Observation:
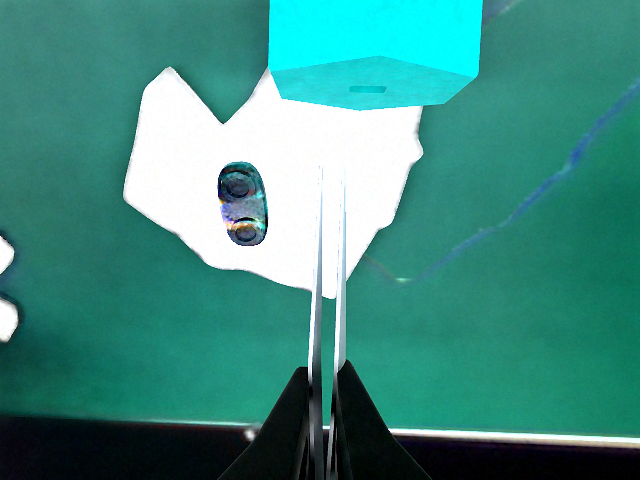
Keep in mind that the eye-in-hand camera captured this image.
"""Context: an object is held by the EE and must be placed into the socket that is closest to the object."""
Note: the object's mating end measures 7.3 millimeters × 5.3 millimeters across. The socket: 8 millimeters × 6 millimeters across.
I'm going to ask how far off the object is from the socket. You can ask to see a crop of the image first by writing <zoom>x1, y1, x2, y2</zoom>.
<zoom>140, 70, 430, 360</zoom>
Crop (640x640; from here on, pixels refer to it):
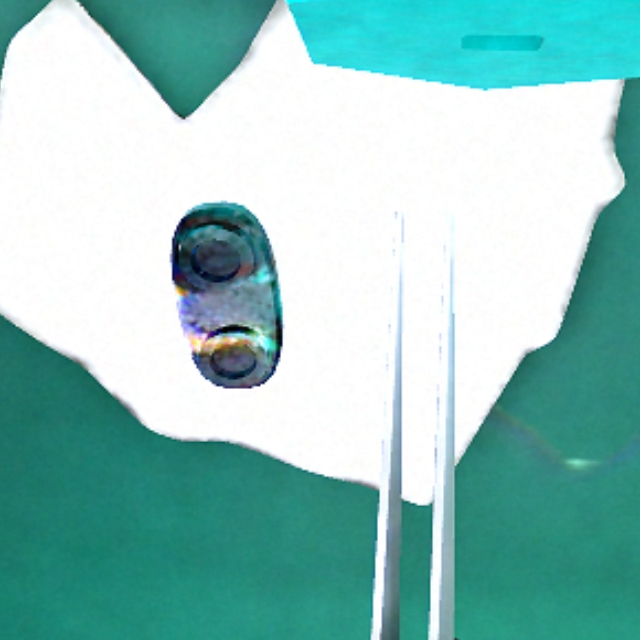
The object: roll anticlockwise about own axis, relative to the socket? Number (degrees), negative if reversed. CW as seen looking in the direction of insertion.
+15
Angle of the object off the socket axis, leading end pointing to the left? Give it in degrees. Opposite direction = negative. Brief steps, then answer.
Leading end at [424, 210]
30 mm back along its center line: [416, 503]
If it were straight, that would be at [414, 502]
The difference has a component of 2.3 px to the right
At about 9.67 px/mm, that's 2.3 / 9.67 = 0.2 mm
Its tail end leans asin(0.2 / 30) = 0° that way
Answer: 0
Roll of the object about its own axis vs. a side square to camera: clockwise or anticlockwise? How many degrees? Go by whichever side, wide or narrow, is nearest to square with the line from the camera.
anticlockwise, 14 degrees
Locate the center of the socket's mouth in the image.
[501, 43]
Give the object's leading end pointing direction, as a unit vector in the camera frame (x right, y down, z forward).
[0.02, -1.00, -0.07]
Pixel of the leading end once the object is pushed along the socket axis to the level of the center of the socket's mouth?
[430, 42]
